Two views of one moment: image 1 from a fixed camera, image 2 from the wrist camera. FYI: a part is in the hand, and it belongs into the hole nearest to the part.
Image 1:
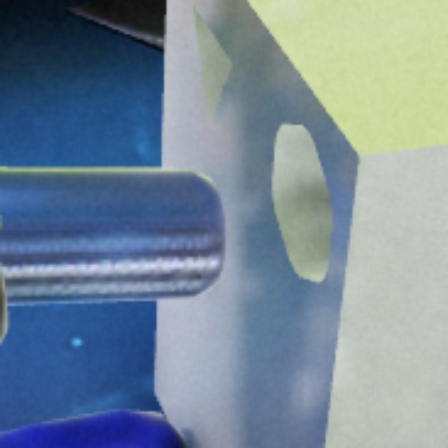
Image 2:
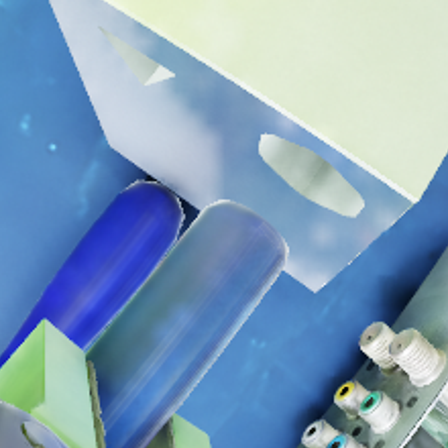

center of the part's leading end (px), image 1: (211, 232)
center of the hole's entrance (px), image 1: (301, 203)
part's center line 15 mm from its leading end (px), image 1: (87, 234)
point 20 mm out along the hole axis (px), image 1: (135, 225)
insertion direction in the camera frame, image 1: [0.90, -0.18, 0.39]
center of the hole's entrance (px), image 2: (309, 176)
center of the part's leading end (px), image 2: (255, 225)
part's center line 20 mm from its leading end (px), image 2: (176, 327)
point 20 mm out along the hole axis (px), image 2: (231, 284)
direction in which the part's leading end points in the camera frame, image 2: [0.63, -0.71, 0.33]
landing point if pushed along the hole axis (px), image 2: (290, 175)
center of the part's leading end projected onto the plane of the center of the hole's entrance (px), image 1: (289, 221)
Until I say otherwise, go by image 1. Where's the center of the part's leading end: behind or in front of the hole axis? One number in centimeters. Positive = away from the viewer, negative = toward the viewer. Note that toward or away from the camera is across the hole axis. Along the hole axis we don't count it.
0.50
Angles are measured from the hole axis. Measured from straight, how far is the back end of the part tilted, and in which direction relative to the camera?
5.0°, toward the camera
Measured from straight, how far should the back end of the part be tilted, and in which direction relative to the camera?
5.0°, away from the camera
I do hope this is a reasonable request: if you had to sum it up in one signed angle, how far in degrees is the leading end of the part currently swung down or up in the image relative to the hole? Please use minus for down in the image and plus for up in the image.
-6.5°
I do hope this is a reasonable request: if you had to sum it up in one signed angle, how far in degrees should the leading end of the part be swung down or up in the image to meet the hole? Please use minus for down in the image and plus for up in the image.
+6.5°
